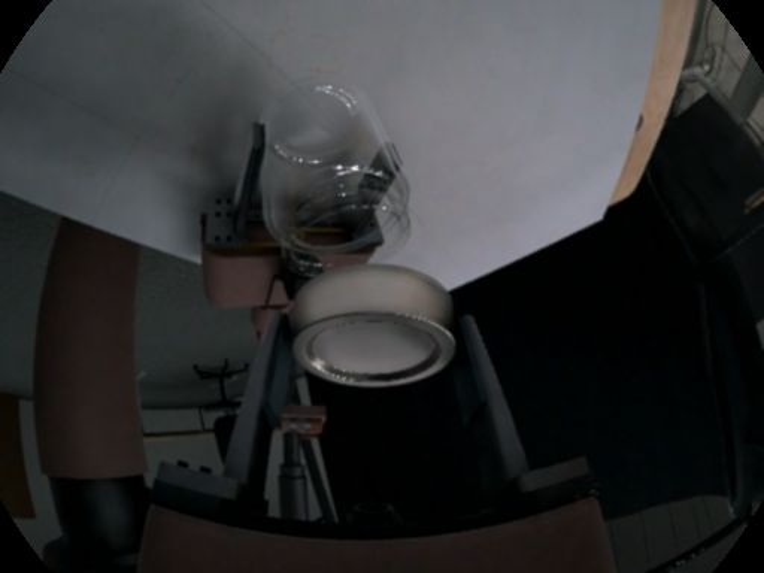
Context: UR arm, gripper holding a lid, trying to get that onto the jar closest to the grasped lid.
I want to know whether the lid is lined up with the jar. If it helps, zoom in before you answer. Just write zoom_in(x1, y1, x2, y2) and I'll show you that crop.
zoom_in(190, 100, 510, 420)
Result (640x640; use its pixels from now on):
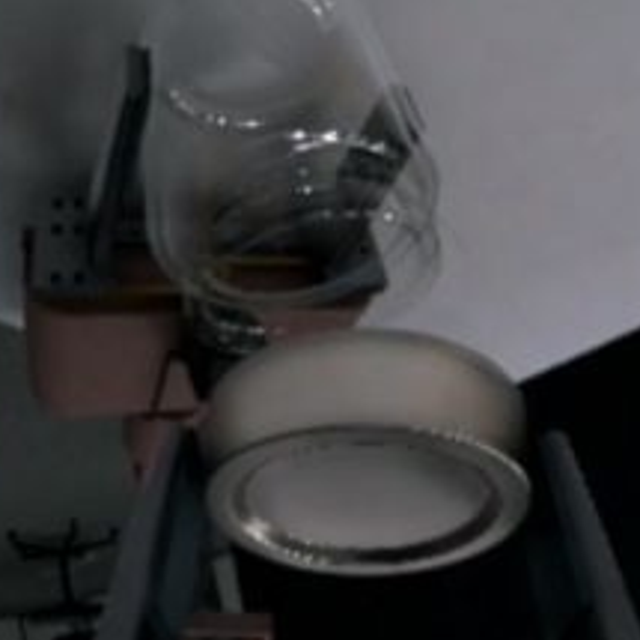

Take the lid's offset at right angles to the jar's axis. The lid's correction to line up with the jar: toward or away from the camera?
Toward

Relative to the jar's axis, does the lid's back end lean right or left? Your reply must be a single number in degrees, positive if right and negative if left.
-13

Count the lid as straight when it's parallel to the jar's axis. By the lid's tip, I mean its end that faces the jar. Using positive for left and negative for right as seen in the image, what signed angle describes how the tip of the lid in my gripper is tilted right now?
-13°

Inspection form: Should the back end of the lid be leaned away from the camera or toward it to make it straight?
The back end should be leaned 18° away from the camera.

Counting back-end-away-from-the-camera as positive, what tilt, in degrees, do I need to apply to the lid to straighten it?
18 degrees
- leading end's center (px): (366, 436)
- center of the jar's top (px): (317, 296)
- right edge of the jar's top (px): (443, 263)
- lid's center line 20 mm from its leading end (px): (366, 515)
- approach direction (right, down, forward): [-0.27, -0.89, 0.37]
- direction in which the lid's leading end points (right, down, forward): [-0.02, -0.78, 0.63]
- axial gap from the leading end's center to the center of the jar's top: 31.8 mm
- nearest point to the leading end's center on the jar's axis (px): (352, 423)
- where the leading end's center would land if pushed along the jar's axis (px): (333, 318)
